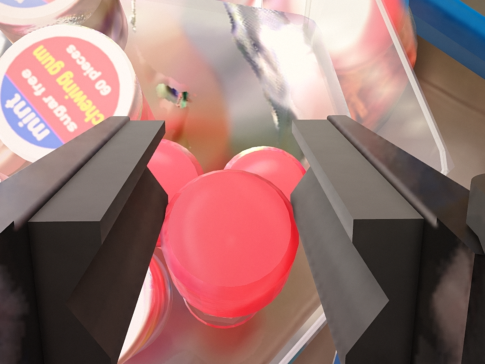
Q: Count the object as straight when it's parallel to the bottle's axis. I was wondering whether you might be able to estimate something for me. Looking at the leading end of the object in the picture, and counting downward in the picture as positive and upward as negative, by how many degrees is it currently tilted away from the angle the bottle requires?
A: +14°
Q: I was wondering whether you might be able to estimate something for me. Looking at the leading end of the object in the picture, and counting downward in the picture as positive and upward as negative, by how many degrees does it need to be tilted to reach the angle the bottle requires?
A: -14°
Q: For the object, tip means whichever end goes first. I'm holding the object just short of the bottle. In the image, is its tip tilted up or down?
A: Down
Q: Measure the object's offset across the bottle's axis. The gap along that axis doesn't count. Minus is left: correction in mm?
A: -2.2 mm
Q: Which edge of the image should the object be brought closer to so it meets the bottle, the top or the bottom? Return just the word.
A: bottom
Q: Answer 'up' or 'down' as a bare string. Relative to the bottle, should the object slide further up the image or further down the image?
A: down
